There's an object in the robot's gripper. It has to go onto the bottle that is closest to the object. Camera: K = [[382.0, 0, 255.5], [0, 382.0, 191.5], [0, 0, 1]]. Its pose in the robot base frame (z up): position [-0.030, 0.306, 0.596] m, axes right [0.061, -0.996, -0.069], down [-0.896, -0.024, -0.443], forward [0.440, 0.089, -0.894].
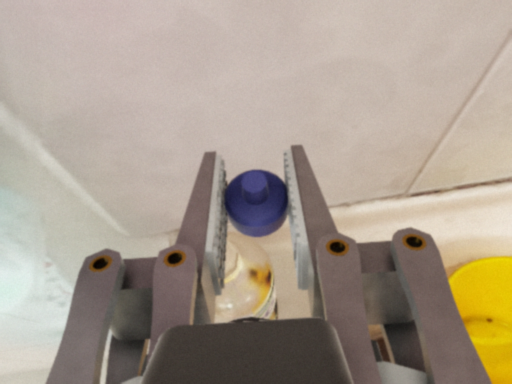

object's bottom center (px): [257, 208]
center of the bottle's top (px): [217, 256]
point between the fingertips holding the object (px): [255, 176]
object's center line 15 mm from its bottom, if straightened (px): [255, 191]
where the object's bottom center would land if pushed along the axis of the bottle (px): [262, 239]

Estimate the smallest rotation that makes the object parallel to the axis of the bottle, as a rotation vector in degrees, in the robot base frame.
[0, -2, 0]

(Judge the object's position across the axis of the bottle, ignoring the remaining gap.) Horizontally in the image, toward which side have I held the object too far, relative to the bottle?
The right.

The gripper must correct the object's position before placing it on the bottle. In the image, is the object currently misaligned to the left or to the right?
To the right

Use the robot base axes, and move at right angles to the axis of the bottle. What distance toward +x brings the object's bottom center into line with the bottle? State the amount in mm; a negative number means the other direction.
-9.5

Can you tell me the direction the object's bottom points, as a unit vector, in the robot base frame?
[-0.03, 0.00, -1.00]

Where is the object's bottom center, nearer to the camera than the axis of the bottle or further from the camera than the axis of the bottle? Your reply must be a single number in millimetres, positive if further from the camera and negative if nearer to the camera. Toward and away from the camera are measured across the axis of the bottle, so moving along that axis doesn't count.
0.4

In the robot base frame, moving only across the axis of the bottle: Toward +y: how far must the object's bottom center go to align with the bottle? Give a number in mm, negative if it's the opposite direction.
21.9

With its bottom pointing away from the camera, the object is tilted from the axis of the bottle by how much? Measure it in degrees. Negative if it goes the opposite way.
-2

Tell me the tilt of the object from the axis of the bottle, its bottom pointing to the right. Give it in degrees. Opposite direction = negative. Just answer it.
-1
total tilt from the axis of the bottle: 2°
